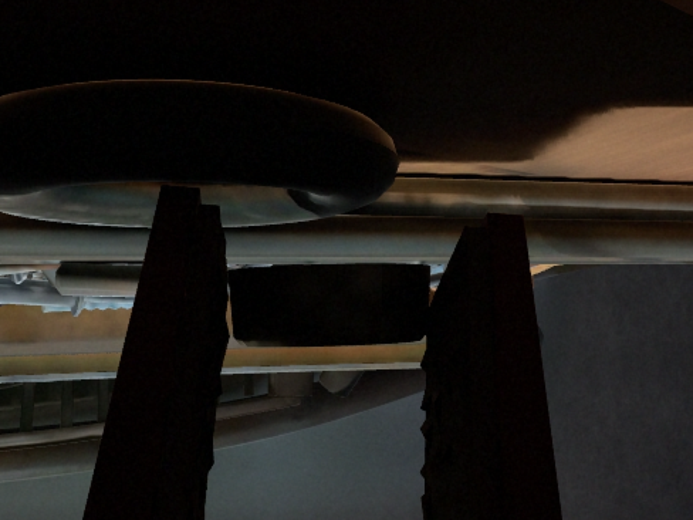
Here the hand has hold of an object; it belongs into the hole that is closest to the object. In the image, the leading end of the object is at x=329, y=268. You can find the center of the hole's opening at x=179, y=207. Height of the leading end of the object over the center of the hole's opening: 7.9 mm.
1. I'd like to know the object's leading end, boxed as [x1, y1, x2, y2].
[227, 263, 430, 273]
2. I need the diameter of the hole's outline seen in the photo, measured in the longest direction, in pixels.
291 px
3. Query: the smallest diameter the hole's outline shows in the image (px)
39 px
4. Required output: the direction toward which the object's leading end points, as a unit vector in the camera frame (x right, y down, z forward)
[-0.03, -1.00, 0.07]
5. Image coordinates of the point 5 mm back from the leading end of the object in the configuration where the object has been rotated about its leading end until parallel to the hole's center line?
x=330, y=313
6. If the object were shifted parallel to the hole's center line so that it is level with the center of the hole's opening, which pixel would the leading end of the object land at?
x=328, y=200
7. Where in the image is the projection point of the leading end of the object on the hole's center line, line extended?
x=179, y=274
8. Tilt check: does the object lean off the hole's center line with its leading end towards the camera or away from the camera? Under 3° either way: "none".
none
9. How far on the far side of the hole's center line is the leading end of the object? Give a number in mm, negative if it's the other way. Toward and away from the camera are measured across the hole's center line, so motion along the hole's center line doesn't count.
-5.1
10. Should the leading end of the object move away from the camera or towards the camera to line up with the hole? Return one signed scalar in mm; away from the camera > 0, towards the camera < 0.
5.1
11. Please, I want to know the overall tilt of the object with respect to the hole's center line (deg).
1°
